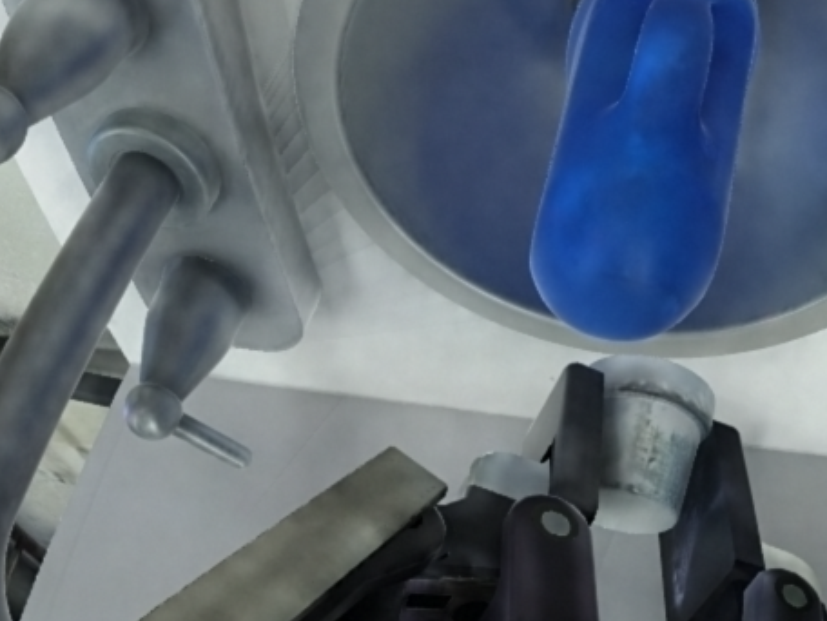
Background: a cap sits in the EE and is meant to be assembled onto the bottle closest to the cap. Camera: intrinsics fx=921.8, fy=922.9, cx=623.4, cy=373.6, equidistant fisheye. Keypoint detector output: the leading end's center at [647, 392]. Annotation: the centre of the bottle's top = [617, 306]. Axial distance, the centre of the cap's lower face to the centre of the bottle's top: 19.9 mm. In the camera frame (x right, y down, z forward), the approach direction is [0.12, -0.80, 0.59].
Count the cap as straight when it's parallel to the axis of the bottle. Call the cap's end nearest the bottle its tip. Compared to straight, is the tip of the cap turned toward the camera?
Yes

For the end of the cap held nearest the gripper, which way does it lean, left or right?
left

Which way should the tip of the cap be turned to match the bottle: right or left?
Left

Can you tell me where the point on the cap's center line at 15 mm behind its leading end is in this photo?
[632, 464]

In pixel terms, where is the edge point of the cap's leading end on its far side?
[641, 425]

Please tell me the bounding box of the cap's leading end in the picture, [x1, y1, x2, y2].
[580, 353, 716, 428]

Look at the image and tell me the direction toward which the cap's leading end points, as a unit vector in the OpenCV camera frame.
[0.19, -0.83, 0.53]

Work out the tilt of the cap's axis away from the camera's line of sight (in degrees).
59 deg

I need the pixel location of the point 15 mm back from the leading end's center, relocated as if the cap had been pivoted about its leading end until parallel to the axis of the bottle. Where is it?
[638, 462]

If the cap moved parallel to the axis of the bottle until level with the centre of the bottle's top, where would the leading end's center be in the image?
[658, 310]
